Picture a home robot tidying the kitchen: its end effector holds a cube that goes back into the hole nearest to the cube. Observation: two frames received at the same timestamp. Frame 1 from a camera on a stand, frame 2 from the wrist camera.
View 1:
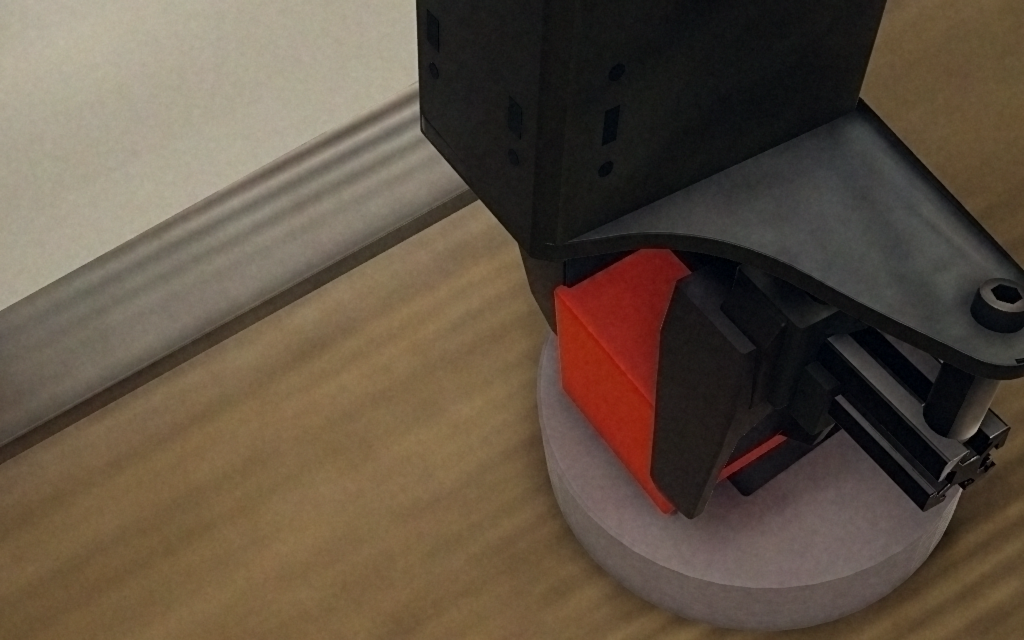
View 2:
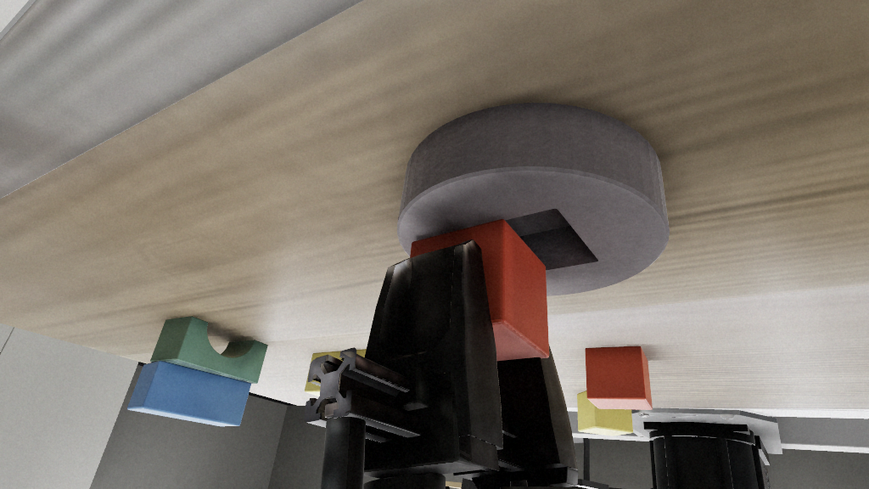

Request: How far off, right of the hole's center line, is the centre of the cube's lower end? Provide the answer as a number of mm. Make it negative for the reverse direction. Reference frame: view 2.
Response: -12.8
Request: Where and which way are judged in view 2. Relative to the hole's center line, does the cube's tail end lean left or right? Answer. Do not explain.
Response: Right
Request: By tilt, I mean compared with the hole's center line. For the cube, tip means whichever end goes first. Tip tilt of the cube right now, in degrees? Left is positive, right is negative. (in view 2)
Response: +1.9°
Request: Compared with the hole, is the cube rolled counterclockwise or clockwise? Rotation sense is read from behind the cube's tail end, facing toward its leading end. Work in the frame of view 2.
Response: Clockwise
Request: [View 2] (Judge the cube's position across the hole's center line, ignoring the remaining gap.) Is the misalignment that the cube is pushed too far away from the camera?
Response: Yes
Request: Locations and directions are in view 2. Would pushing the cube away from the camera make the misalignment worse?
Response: Yes
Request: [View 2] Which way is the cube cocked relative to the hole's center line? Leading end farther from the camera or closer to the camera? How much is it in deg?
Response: 1.6° farther
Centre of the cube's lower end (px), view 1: (682, 406)
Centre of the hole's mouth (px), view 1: (755, 379)
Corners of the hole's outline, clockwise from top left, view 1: (623, 365), (763, 271), (891, 393), (745, 498)
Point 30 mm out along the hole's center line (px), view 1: (764, 274)
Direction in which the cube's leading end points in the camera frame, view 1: [0.07, 0.58, 0.81]
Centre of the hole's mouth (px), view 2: (525, 247)
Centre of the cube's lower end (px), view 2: (480, 253)
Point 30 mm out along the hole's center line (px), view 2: (523, 353)
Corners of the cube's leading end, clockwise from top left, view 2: (410, 241), (503, 217), (546, 265), (461, 281)
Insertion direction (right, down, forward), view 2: [0.11, -0.88, 0.46]
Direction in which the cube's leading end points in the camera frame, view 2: [0.07, -0.87, 0.49]
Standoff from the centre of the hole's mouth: 0.7 mm
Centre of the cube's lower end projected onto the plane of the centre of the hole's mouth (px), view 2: (480, 251)
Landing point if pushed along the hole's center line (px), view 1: (682, 408)
